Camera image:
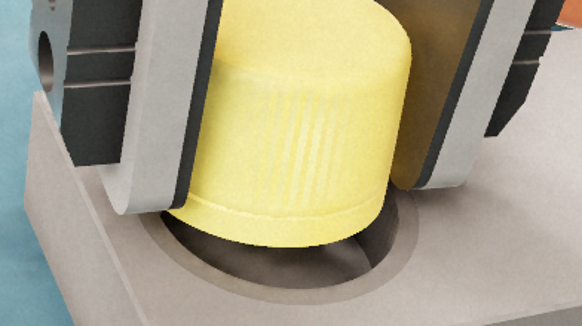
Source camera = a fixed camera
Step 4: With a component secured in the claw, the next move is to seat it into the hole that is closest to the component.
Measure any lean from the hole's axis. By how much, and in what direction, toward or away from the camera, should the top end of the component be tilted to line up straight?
9° toward the camera

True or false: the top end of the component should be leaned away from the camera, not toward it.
False

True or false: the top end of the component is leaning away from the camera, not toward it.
True

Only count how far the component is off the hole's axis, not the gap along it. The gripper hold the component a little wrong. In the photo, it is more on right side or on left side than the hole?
Left side

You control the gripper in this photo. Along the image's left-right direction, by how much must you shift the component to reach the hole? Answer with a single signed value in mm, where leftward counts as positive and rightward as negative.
-2.3 mm

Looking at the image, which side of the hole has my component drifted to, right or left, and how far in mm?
Left, 2.3 mm

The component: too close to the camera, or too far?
Too close

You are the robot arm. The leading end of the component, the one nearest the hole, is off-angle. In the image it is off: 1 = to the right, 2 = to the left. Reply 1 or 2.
1

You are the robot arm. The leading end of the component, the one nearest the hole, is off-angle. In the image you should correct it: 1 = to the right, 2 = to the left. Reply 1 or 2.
2
